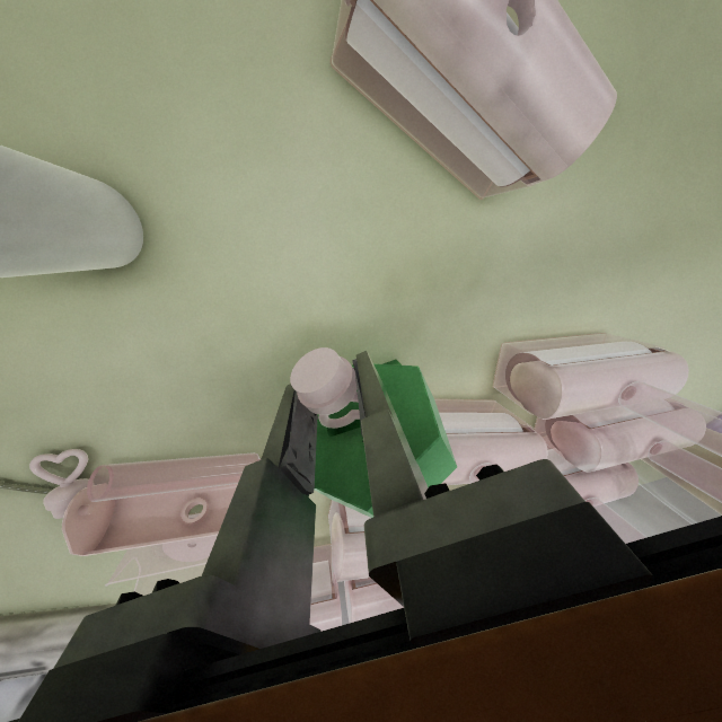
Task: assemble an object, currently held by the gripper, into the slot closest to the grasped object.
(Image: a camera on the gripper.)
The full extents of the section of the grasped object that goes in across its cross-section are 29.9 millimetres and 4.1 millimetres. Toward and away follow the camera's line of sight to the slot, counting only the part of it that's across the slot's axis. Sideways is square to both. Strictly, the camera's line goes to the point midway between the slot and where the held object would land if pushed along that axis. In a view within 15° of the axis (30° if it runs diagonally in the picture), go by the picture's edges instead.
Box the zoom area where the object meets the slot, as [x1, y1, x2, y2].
[290, 310, 460, 480]
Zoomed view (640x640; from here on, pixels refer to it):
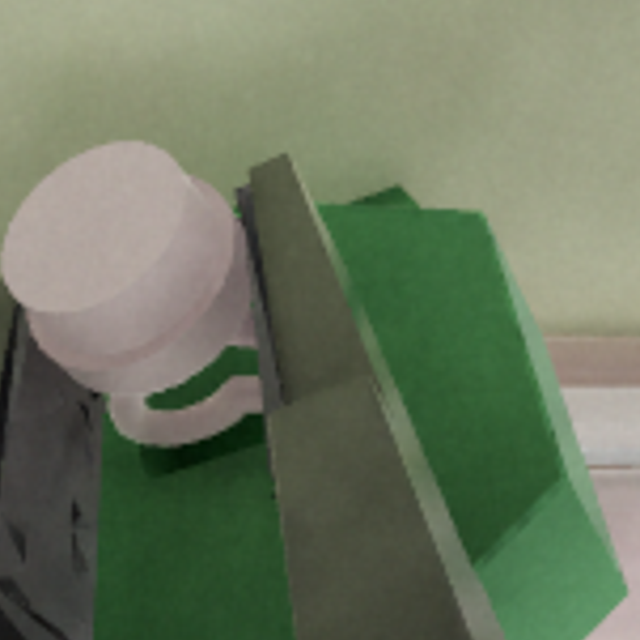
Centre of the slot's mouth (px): [260, 414]
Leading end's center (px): [257, 414]
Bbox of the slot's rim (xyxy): [139, 352, 389, 474]
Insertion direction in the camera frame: [0.43, 0.63, 0.65]
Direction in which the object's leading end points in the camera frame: [0.37, 0.59, 0.71]
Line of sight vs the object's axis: 35 deg
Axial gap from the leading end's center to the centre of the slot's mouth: 0.0026 m
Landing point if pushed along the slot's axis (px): [266, 425]

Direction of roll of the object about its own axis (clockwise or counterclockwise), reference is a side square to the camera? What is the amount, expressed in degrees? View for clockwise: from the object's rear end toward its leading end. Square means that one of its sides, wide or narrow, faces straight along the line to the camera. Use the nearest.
Clockwise, 30 deg

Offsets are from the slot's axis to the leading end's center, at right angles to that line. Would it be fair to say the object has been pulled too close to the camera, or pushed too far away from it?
pulled

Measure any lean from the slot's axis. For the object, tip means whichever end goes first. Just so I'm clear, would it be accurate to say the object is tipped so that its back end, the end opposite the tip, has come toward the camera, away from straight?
Yes

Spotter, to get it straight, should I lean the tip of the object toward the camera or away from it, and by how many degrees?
Toward the camera, 5°

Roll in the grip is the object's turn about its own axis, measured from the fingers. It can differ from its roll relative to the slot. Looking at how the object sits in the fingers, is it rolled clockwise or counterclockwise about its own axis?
Clockwise

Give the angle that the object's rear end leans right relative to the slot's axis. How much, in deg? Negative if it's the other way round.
+1
